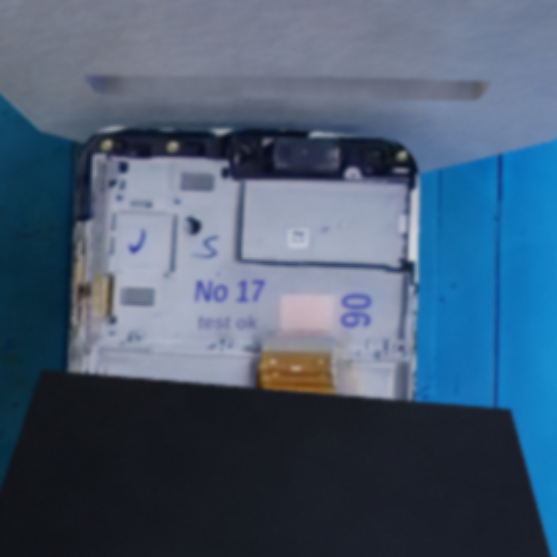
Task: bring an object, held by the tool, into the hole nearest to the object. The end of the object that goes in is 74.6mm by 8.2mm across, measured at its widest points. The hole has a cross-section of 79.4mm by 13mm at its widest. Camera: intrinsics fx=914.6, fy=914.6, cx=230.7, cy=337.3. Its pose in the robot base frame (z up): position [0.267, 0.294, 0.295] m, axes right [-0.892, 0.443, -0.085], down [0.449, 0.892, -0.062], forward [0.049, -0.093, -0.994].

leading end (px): [249, 131]
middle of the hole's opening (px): [284, 87]
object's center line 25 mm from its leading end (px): [244, 243]
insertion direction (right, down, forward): [0.05, -1.00, 0.06]
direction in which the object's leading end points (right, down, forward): [0.04, -1.00, 0.05]
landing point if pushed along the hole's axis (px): [250, 114]
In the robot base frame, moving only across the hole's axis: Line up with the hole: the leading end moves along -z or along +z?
+z
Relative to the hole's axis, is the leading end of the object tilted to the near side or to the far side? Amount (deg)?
0°
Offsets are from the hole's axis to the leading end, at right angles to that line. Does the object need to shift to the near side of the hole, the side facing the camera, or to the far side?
near
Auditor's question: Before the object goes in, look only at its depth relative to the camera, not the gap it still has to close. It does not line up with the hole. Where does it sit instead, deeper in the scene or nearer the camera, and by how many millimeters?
Deeper in the scene, 18 mm
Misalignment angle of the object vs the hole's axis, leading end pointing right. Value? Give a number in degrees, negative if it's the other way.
0
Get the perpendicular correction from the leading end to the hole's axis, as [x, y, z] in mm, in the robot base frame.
[-6.9, 3.9, 18.0]
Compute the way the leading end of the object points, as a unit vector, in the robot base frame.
[-0.48, -0.87, 0.00]
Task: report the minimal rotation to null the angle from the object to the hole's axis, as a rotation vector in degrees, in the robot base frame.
[0, 0, 0]
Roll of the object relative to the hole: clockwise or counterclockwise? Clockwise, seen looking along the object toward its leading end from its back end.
clockwise
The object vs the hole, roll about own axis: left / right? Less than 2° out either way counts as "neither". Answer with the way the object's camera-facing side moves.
right
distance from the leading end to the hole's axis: 20 mm
